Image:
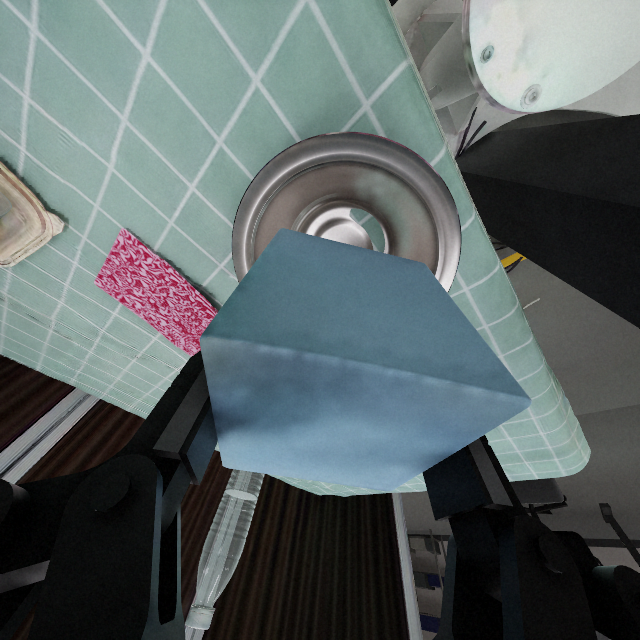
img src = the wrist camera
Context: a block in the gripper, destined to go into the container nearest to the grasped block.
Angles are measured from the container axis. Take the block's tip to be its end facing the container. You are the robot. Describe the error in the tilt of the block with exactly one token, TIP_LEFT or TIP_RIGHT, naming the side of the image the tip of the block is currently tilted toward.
TIP_LEFT

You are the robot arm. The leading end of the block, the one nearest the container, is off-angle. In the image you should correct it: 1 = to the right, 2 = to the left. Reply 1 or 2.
1

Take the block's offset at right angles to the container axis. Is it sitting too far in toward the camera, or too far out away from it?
Too far out away from it

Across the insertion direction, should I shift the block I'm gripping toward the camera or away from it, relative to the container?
I should shift it toward the camera.

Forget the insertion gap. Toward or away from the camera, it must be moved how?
Toward the camera
